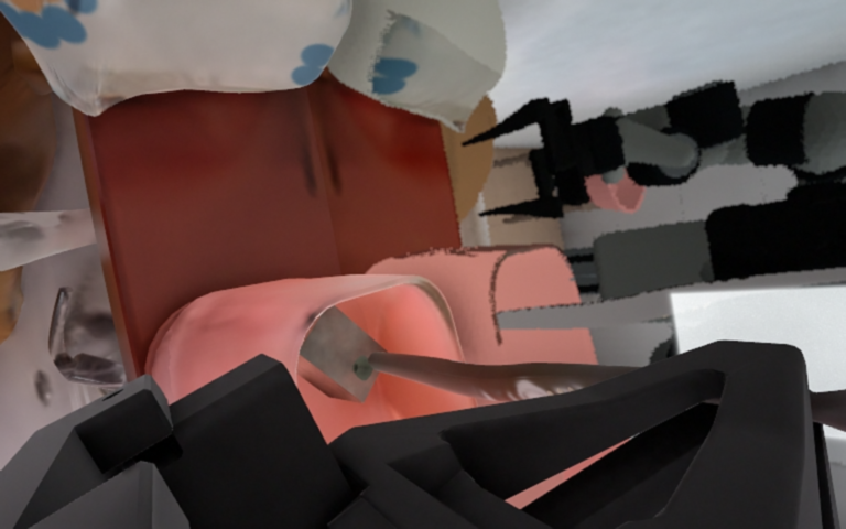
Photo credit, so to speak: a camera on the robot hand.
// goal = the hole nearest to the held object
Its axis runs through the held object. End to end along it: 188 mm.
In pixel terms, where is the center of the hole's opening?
x=363, y=368

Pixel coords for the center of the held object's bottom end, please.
x=376, y=360

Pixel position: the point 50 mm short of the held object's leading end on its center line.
x=441, y=372

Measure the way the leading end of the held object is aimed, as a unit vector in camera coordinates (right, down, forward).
[-0.52, 0.09, 0.85]

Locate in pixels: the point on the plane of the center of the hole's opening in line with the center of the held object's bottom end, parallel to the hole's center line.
x=366, y=360

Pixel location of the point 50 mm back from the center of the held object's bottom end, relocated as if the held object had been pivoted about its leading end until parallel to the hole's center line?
x=464, y=368

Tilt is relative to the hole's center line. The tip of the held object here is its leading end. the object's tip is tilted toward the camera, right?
no

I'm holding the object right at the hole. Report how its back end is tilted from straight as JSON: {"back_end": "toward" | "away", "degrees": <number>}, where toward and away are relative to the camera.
{"back_end": "toward", "degrees": 12}

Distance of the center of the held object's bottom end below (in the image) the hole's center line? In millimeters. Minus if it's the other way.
-3.6

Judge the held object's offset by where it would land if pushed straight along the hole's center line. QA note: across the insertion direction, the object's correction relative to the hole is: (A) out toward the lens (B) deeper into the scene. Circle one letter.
A

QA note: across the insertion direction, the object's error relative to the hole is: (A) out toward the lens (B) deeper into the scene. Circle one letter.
B

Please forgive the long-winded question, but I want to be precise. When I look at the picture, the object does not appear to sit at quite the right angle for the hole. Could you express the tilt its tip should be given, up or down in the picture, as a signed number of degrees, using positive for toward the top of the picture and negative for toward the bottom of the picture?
-3°
